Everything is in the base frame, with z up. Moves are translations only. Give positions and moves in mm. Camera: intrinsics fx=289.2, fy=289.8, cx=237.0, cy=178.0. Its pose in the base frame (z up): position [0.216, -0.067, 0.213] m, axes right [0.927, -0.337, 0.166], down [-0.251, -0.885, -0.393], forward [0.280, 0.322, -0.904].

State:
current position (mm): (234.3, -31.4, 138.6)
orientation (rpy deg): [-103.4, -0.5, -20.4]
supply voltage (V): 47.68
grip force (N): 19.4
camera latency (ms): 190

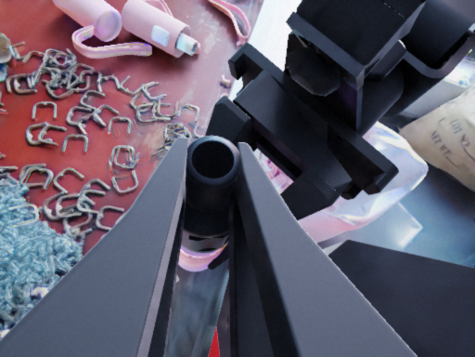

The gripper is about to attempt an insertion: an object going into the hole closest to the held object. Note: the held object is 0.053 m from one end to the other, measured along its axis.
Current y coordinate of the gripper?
-31.4
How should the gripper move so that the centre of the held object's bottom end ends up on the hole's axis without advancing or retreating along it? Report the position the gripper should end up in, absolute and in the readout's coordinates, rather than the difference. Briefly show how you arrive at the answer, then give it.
Now at (234.3, -31.4, 138.6)
Move by (1.5, 3.6, 0.0)
x: 234.3 + 1.5 = 235.8
y: -31.4 + 3.6 = -27.8
z: 138.6 + 0.0 = 138.6
Answer: (235.8, -27.8, 138.6)
